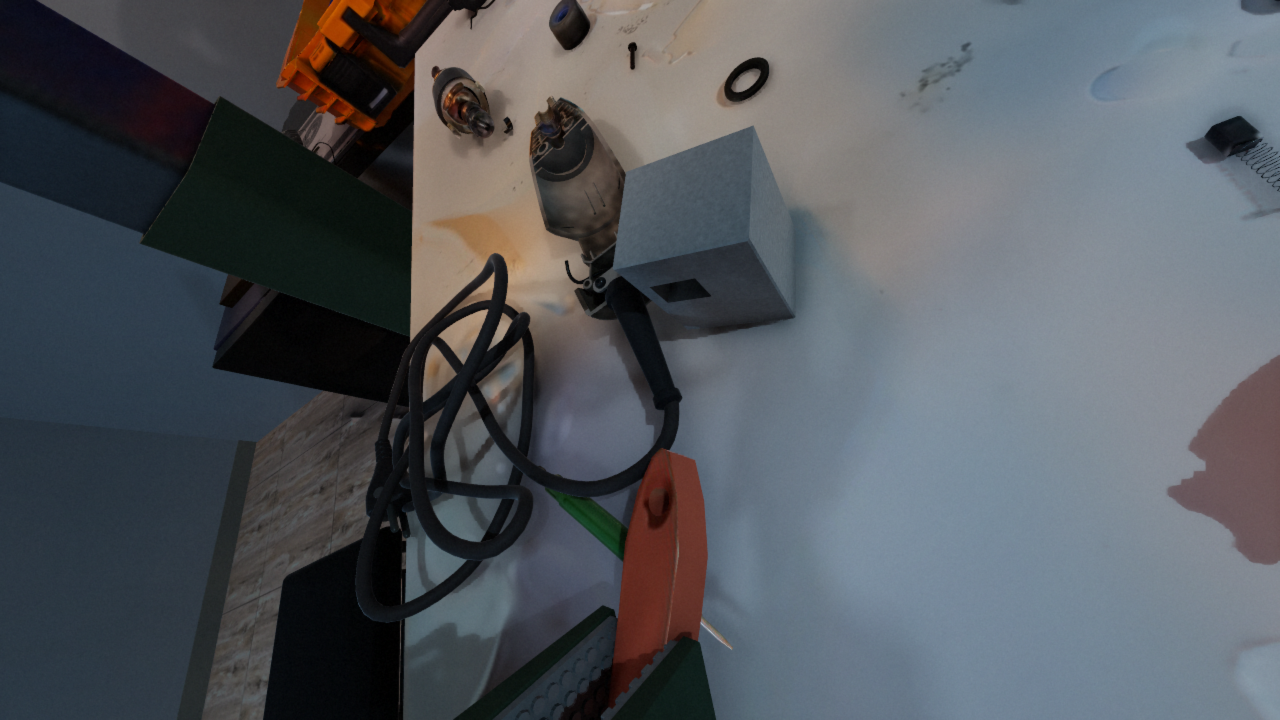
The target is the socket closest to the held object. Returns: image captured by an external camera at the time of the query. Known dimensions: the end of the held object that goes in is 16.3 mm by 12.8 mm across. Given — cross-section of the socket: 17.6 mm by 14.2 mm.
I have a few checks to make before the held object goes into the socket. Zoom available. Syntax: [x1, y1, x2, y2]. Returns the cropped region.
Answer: [530, 140, 1000, 610]
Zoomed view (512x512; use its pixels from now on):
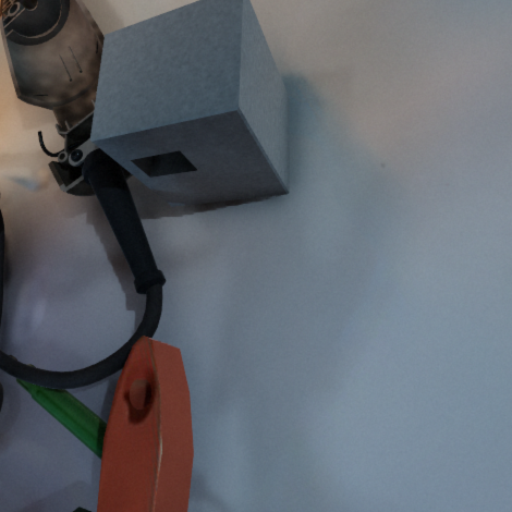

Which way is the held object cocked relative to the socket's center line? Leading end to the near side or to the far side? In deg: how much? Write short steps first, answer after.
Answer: If it were straight, the held object would be seen about 86° from end-on
It's seen about 82° from end-on
Its tail end leans 86 - 82 = 4° to the near side, so its leading end points to the far side
Final answer: 4° to the far side

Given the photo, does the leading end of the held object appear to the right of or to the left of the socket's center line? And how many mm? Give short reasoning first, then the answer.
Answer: Leading end at [159, 340], socket at [164, 165]
Gap along the axis ≈ 55.2 mm
Pushed straight in, it lands at [174, 162]
Its miss has a component of 10.0 px right
Scale that way ≈ 3.15 px/mm
Offset = 10.0 / 3.15 = 3.2 mm
Final answer: 3.2 mm right

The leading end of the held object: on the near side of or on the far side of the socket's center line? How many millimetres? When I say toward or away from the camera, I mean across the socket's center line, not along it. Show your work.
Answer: Leading end at [159, 340], socket at [164, 165]
Gap along the axis ≈ 55.2 mm
Pushed straight in, it lands at [174, 162]
Its miss has a component of 3.3 px to the near side
Scale that way ≈ 1.4 px/mm
Offset = 3.3 / 1.4 = 2.4 mm
Final answer: 2.4 mm to the near side

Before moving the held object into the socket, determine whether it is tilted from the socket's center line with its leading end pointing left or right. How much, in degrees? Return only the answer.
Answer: 4° right

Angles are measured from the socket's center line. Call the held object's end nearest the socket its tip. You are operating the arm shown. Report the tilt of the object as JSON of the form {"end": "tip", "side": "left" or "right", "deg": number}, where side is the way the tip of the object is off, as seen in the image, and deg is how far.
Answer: {"end": "tip", "side": "right", "deg": 4}

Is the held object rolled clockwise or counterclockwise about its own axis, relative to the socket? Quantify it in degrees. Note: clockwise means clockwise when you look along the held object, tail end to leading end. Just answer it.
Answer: 12° counterclockwise

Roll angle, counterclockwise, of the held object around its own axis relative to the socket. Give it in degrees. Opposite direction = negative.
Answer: 12

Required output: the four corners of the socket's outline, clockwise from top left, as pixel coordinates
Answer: [129, 159], [179, 150], [198, 170], [150, 177]

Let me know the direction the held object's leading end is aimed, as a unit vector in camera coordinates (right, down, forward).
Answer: [0.17, -0.93, 0.33]

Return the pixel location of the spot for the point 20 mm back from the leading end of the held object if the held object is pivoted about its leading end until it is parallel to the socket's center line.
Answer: [153, 415]
